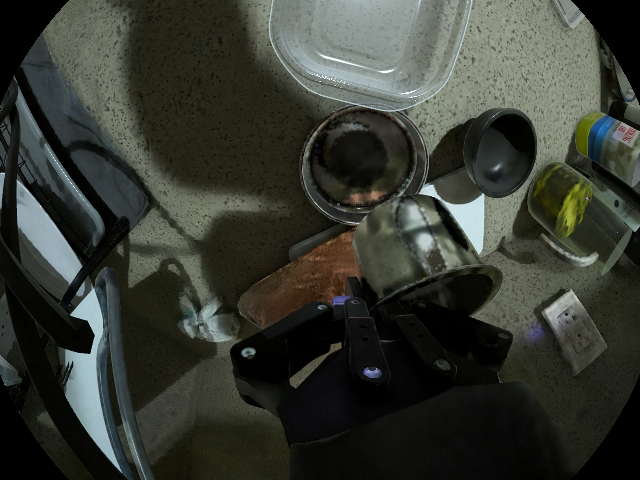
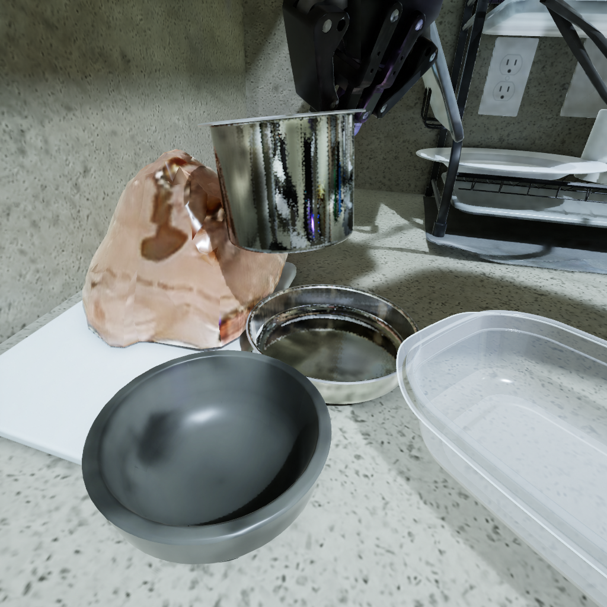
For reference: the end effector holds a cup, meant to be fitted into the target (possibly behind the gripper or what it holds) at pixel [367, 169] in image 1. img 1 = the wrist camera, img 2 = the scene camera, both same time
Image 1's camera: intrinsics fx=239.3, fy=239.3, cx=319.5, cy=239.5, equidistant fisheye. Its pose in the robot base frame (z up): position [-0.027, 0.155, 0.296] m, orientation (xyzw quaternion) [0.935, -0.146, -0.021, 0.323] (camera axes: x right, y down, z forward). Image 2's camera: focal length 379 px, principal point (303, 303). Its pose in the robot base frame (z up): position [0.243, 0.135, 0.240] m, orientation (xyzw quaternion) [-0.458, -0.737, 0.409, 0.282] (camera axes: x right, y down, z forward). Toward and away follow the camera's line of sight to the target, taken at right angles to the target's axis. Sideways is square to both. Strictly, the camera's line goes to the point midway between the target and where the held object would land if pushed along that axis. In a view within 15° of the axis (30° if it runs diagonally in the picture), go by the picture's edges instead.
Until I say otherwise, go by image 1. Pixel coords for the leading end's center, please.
(403, 234)

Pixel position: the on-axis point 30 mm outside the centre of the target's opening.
(375, 182)

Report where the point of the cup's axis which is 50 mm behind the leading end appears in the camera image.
(422, 284)

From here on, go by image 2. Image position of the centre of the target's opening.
(333, 324)

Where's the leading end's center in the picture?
(291, 235)

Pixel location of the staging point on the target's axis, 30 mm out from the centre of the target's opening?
(336, 290)

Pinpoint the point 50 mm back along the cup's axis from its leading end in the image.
(285, 159)

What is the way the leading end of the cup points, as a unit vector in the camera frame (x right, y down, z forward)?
[0.06, 0.90, 0.43]

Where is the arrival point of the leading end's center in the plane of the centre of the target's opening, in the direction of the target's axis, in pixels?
(289, 318)

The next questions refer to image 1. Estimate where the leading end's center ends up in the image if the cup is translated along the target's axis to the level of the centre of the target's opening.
(381, 196)

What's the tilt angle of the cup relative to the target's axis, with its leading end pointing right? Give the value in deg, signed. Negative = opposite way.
4

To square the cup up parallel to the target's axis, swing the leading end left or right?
left

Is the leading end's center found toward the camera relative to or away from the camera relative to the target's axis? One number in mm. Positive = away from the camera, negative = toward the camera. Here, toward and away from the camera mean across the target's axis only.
34.9

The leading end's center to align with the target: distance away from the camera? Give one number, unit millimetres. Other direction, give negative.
-34.9

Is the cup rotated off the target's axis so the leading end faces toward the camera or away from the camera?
toward

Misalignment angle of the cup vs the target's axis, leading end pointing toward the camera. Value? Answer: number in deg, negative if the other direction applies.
7

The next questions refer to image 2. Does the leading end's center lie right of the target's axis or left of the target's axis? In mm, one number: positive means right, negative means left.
-34.7
